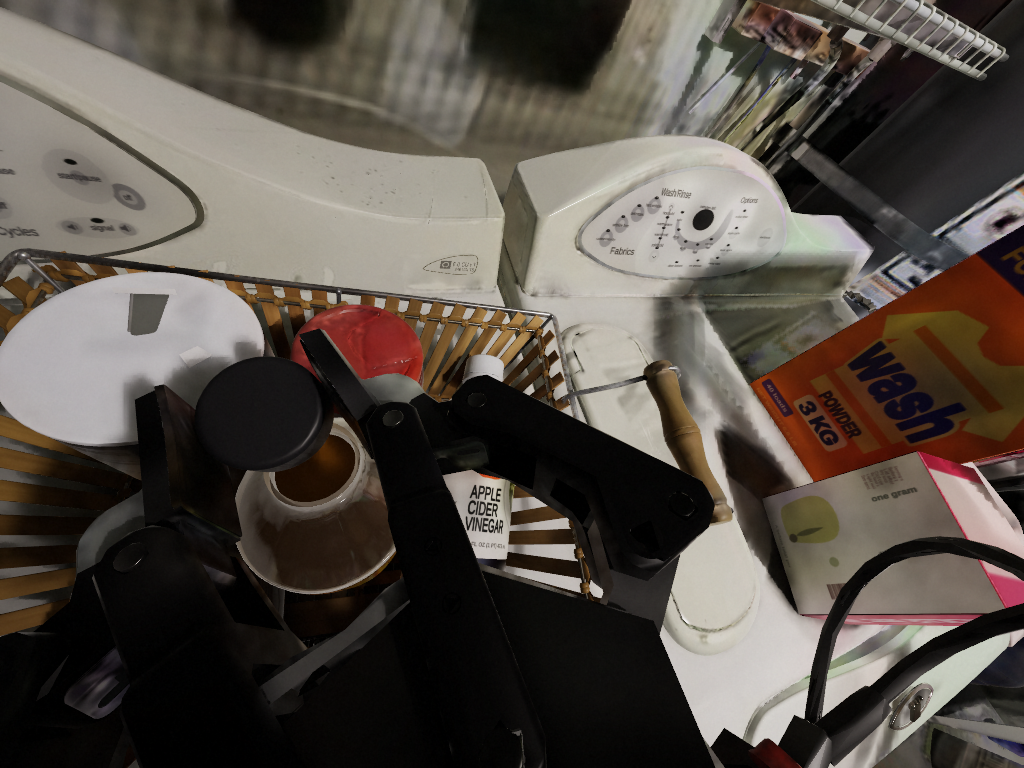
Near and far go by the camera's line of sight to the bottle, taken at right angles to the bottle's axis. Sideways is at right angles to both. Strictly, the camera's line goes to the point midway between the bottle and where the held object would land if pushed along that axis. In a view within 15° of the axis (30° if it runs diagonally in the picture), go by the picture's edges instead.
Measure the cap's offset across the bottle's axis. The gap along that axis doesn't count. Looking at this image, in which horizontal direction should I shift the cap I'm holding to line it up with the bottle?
To the right.
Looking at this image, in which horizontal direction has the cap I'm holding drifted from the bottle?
To the left.
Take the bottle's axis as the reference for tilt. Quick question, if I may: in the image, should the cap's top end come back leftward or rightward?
It should come back 8° rightward.
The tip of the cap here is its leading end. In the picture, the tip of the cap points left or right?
right
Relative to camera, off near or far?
Far
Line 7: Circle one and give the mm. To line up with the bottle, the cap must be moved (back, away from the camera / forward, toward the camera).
Forward, toward the camera, 13.7 mm
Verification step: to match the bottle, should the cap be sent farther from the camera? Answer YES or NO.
NO
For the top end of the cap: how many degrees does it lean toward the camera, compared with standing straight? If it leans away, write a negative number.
+12°
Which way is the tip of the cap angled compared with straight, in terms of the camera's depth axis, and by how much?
Away from the camera, 12°
